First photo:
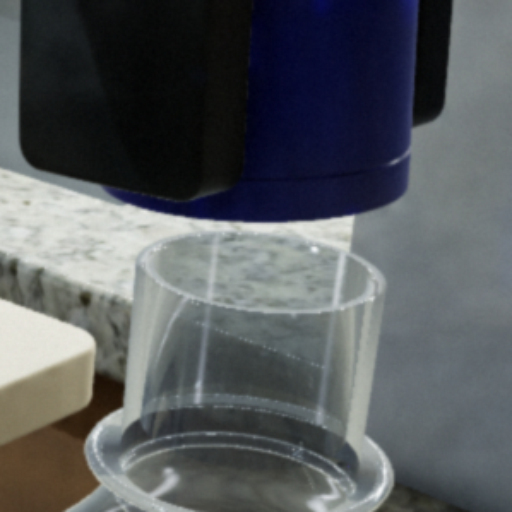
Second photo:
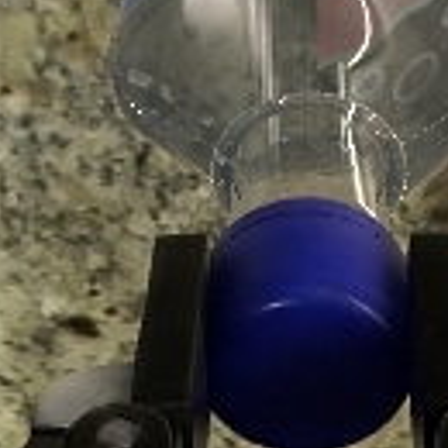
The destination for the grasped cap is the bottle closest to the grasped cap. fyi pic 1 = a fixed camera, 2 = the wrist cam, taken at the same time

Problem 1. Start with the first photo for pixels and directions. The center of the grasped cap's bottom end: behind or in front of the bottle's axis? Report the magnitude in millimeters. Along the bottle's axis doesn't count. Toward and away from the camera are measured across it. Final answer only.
0.7 mm behind
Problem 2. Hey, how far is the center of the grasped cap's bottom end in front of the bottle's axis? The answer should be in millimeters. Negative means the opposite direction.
-0.7
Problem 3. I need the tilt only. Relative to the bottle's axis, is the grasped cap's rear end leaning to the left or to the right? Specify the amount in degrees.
4° left
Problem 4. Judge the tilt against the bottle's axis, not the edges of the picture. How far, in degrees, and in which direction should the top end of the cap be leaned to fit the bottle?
4° to the right
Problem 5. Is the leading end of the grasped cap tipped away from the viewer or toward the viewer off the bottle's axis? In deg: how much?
2° toward
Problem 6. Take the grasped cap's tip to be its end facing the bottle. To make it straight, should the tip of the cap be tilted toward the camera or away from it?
The tip should be tilted 2° away from the camera.
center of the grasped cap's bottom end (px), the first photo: x=251, y=182
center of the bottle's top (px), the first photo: x=260, y=271
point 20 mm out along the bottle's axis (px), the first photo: x=283, y=74
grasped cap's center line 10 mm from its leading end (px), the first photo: x=255, y=81
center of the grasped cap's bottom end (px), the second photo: x=306, y=283
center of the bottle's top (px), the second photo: x=309, y=255
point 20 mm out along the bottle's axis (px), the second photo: x=309, y=345
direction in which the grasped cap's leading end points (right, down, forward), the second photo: [-0.02, -0.52, 0.85]
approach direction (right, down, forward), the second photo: [-0.02, -0.59, 0.81]
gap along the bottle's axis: 8.9 mm
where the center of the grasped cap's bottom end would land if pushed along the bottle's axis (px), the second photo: x=306, y=245
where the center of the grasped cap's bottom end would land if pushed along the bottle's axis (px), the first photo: x=242, y=267
